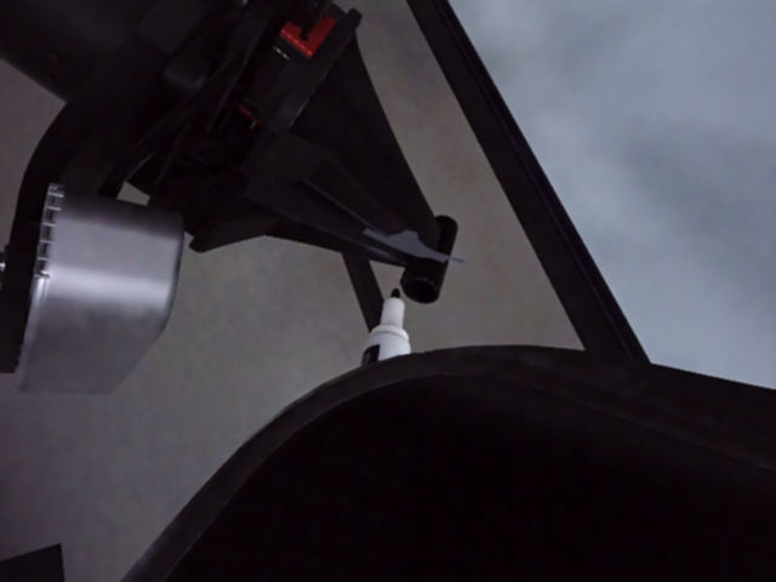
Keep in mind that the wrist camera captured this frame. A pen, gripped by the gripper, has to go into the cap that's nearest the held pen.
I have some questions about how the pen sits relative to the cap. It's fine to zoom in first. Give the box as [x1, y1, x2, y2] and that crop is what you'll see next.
[330, 250, 470, 390]
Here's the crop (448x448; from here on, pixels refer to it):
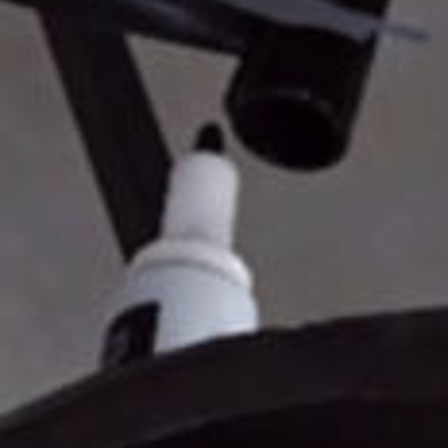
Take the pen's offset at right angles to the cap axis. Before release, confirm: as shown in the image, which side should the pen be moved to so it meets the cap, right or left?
Right
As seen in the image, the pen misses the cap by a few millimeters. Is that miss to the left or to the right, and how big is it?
To the left, 8.3 mm
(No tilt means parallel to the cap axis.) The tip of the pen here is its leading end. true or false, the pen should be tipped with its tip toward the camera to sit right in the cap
true
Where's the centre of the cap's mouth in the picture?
x=287, y=131
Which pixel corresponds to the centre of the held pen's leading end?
x=212, y=125
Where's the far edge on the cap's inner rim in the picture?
x=275, y=160
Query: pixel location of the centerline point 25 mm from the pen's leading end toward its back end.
x=187, y=294
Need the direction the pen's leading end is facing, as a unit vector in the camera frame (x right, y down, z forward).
[0.12, -0.70, 0.71]
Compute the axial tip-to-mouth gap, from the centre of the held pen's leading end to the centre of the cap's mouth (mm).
2.7 mm
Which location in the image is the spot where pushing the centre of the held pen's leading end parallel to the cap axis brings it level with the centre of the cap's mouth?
x=219, y=108
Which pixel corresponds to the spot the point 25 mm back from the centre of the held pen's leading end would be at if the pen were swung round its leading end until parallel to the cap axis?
x=141, y=299
